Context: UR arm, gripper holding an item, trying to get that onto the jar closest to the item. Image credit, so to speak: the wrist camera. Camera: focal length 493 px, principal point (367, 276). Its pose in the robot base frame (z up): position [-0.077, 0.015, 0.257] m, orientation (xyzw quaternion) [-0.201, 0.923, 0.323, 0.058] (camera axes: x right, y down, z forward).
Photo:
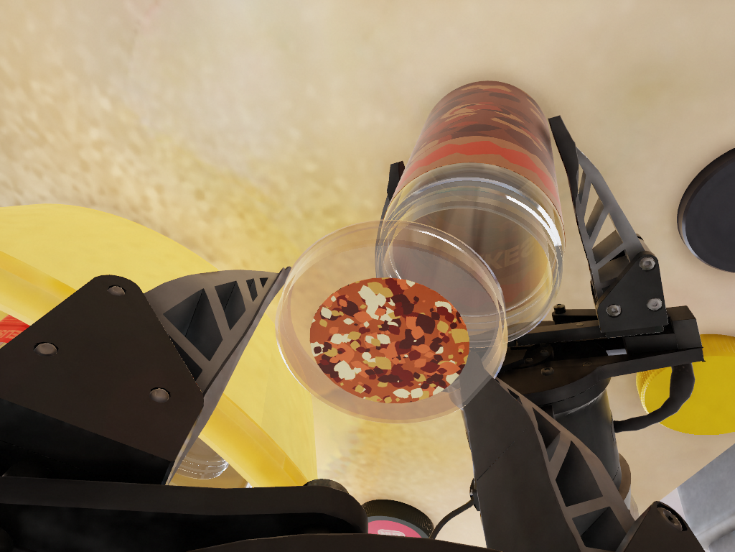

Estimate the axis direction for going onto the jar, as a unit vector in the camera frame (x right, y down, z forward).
[0.24, -0.57, 0.78]

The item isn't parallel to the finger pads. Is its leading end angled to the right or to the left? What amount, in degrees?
0°

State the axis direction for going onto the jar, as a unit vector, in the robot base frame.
[0.00, 0.00, -1.00]

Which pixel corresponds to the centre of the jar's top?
(463, 283)

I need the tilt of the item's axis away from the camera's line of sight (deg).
37°

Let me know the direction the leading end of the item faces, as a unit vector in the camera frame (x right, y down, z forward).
[0.11, -0.52, 0.85]

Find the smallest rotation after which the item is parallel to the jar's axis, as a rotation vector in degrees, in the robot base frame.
[-7, 5, 0]

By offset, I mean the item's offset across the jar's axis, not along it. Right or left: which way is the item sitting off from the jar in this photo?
left

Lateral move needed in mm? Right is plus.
19 mm

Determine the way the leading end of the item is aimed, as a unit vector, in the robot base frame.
[0.09, 0.12, -0.99]

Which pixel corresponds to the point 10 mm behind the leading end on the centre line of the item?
(388, 340)

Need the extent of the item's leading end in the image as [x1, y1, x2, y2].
[282, 218, 505, 400]

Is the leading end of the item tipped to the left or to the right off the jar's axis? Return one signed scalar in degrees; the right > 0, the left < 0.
-7

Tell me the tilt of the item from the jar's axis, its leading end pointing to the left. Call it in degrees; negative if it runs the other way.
7

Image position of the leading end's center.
(391, 319)

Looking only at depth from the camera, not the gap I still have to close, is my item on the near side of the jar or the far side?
It's on the far side.

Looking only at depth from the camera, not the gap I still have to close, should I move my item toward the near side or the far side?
Toward the near side.

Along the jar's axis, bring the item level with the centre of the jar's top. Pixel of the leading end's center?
(404, 276)

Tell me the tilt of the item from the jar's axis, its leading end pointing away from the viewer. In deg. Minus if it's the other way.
5

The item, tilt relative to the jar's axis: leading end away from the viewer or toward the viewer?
away

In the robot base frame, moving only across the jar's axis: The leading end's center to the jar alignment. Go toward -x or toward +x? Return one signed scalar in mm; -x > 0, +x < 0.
18

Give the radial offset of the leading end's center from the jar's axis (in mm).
19 mm
